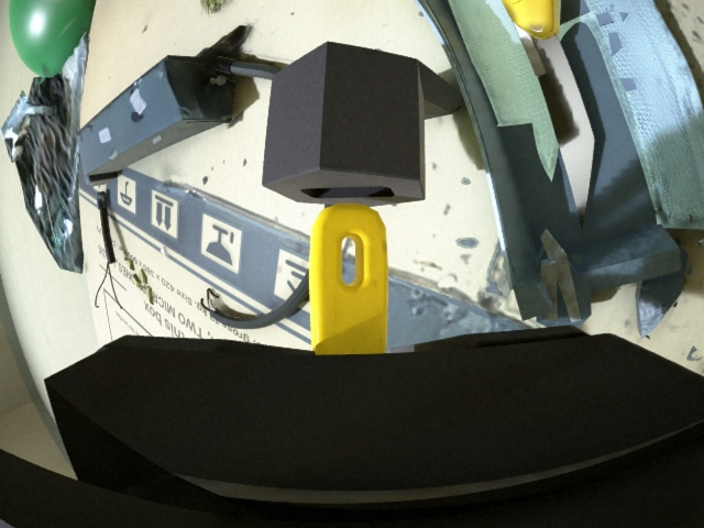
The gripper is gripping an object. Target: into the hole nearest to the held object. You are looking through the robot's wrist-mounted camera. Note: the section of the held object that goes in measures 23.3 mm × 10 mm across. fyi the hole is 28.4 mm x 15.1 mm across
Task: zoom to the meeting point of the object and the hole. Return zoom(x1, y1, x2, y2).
zoom(240, 180, 480, 420)
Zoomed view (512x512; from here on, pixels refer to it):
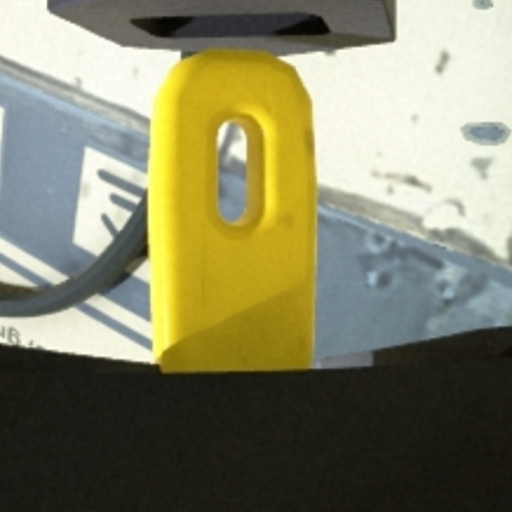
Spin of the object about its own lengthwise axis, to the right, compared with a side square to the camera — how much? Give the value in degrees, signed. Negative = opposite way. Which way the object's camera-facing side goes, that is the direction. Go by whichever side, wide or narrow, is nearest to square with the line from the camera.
+16
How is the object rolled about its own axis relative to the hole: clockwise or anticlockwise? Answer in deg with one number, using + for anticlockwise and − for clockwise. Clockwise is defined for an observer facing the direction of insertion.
-31
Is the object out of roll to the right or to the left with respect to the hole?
right
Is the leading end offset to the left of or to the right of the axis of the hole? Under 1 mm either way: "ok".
ok
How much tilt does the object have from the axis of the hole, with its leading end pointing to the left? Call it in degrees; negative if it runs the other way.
+2
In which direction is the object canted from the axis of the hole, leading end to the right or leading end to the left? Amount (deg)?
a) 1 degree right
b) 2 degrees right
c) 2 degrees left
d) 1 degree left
c
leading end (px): x=232, y=52
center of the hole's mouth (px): x=231, y=26
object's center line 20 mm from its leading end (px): x=232, y=189
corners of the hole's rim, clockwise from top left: x=121, y=18, x=319, y=12, x=334, y=35, x=158, y=39
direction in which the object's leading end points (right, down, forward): [0.00, -1.00, 0.01]
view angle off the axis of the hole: 78 degrees
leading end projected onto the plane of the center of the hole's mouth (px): x=233, y=27
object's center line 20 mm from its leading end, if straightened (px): x=228, y=189
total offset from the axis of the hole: 0.5 mm
